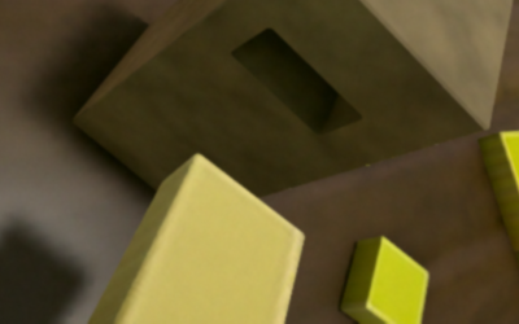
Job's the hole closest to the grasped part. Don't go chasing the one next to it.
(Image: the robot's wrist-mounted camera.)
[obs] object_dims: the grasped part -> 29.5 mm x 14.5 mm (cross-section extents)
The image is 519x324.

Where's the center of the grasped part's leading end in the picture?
[233, 206]
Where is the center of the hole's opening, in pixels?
[295, 85]
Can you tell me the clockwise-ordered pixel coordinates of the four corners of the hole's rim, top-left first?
[229, 52], [269, 26], [364, 118], [318, 136]
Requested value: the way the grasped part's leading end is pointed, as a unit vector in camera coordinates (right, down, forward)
[0.28, -0.56, 0.78]
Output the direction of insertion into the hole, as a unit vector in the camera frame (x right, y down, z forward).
[0.41, -0.66, 0.63]
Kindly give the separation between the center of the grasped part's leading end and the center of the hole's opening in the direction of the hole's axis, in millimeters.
28 mm
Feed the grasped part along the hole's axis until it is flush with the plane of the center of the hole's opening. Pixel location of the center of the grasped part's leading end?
[281, 113]
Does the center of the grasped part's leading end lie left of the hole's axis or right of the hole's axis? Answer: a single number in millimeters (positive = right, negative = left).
0
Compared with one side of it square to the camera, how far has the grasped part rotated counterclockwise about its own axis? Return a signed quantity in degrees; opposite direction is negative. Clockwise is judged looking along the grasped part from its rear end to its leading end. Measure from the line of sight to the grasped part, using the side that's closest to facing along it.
-23.6
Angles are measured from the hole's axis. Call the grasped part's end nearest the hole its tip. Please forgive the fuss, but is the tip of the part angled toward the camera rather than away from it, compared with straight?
No
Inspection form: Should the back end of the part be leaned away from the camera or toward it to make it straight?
The back end should be leaned 11.9° away from the camera.
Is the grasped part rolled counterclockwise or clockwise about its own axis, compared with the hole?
Counterclockwise
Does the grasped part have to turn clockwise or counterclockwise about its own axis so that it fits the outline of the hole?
Clockwise
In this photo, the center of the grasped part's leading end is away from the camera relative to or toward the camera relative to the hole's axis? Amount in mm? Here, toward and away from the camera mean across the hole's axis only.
Away, 12 mm
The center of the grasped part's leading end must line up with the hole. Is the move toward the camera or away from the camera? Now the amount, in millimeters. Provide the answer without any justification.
Toward, 12 mm
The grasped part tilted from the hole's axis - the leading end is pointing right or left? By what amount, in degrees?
Left, 4.9°
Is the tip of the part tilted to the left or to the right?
The tip is tilted to the left.
